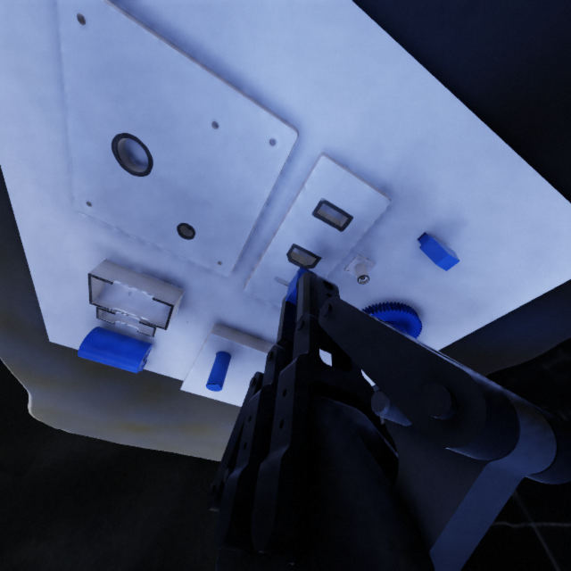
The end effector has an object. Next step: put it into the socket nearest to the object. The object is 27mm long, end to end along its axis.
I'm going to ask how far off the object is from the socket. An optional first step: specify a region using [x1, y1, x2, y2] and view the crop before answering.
[260, 200, 360, 300]
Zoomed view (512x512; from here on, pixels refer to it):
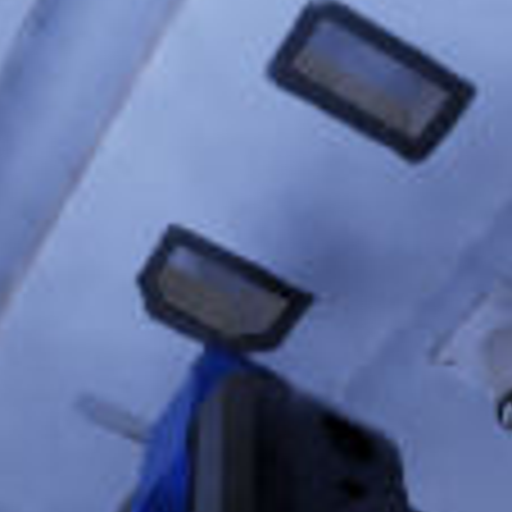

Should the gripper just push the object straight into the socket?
Not yet. Swing the object's tail end 4 deg right and 3 deg to the far side, pivoting on its leading end. Move the object 4.5 mm left and 3.3 mm to the near side. Then push it straight in.

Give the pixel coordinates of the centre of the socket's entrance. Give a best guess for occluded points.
(217, 298)

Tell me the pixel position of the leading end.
(249, 388)

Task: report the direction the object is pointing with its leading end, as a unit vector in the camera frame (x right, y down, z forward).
[0.14, -0.61, 0.78]

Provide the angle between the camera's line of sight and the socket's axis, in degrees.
34 deg

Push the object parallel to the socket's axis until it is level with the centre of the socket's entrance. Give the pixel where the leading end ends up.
(248, 318)
